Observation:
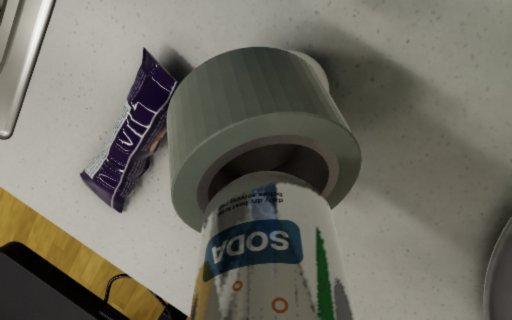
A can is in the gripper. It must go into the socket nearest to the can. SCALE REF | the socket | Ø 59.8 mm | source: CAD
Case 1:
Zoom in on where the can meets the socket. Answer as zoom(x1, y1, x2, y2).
zoom(120, 50, 390, 320)
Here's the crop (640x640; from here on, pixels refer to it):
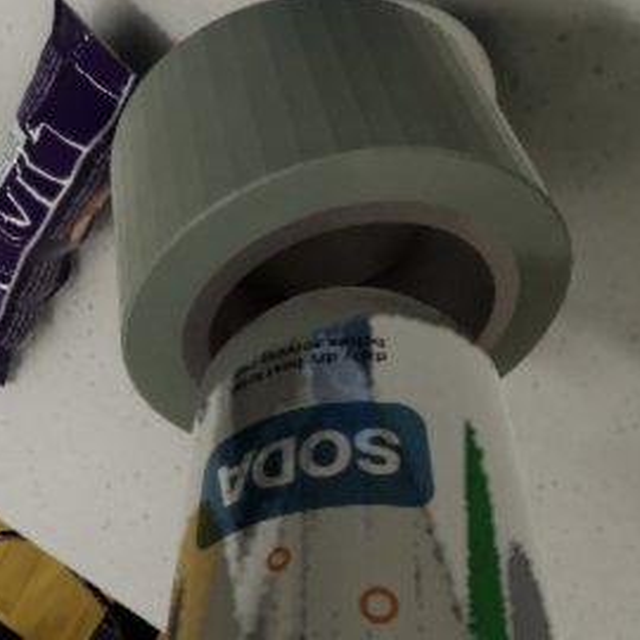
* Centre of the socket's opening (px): [354, 328]
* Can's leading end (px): [348, 372]
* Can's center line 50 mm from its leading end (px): [359, 616]
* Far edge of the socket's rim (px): [375, 404]
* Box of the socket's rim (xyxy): [208, 222, 494, 414]
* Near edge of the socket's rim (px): [327, 231]
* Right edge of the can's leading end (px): [467, 352]
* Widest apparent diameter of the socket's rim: 294 px
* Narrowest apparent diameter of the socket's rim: 179 px
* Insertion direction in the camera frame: [-0.21, -0.71, 0.67]
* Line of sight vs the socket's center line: 52.9°
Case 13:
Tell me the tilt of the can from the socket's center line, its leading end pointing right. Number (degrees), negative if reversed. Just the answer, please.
+9.5
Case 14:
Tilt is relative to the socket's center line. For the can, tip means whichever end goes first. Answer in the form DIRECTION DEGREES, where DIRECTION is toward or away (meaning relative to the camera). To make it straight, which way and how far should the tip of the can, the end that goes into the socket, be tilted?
toward 9.3
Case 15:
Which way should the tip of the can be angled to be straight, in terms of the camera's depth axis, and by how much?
Toward the camera, 9.3°
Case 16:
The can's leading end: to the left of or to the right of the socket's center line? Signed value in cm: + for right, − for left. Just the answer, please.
-0.36
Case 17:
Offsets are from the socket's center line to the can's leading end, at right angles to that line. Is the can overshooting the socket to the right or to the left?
left
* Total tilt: 13.3°
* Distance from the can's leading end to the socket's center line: 0.37 cm
